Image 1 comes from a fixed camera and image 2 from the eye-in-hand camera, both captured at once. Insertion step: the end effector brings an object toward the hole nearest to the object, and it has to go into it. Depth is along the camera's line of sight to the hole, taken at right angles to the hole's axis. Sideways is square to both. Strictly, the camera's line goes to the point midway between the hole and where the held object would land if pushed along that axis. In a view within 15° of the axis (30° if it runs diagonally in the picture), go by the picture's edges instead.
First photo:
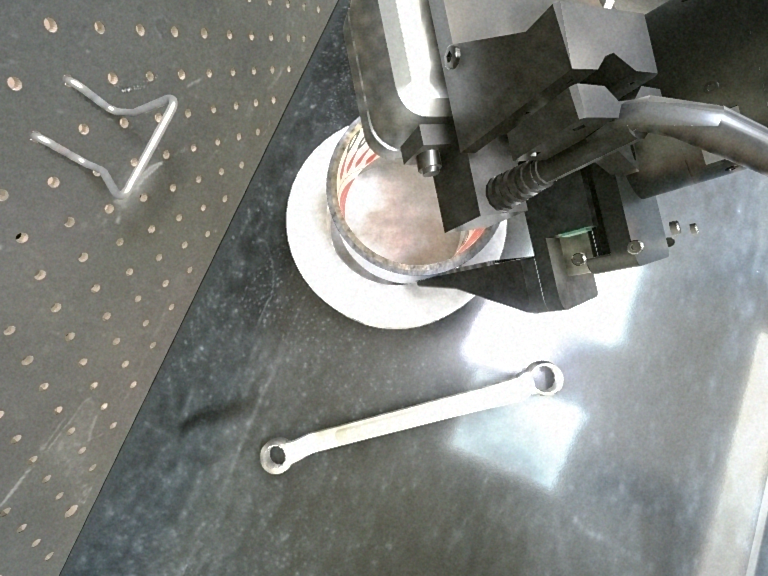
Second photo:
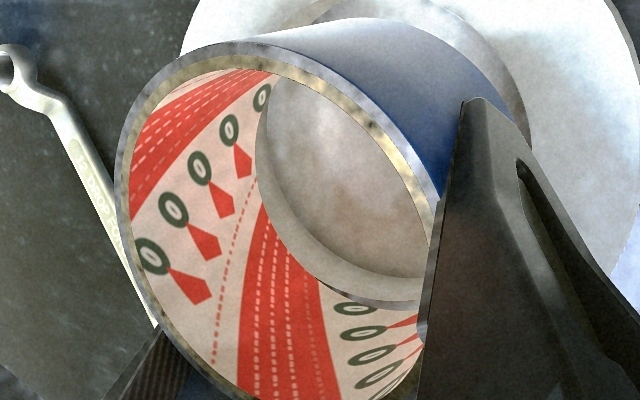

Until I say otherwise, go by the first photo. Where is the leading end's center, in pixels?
(407,212)
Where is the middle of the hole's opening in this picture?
(396,215)
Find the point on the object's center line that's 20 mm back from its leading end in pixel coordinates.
(411,202)
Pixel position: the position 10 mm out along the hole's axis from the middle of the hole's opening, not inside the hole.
(396,209)
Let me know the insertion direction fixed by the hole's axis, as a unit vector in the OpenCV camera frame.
[0.01, 0.16, 0.99]
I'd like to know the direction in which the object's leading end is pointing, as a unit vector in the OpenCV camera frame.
[-0.03, 0.06, 1.00]
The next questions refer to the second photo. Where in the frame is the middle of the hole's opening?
(368,154)
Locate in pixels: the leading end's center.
(368,182)
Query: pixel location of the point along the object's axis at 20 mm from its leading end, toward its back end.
(330,207)
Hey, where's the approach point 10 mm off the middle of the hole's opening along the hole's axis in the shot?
(353,162)
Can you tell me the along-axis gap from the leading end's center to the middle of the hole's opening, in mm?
5.4 mm
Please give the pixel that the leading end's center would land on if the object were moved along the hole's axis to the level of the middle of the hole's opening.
(376,177)
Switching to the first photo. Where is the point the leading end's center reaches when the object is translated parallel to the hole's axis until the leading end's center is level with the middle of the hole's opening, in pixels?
(407,215)
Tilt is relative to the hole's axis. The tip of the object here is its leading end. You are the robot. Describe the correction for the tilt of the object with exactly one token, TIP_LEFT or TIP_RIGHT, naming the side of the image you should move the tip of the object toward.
TIP_RIGHT
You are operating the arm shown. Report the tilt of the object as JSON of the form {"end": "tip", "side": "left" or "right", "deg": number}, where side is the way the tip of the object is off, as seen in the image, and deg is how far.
{"end": "tip", "side": "left", "deg": 2.6}
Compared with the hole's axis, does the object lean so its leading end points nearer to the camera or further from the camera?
Further
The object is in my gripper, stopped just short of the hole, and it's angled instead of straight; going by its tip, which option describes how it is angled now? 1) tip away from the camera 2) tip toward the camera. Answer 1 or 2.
1
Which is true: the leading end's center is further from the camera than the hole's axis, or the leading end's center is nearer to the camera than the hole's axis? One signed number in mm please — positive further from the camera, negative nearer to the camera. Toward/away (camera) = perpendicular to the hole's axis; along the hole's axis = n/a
0.9
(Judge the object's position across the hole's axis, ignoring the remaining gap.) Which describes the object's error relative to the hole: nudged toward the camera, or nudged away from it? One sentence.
It's nudged away from the camera.
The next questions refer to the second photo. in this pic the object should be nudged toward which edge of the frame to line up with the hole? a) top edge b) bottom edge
a
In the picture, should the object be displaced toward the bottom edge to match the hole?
No
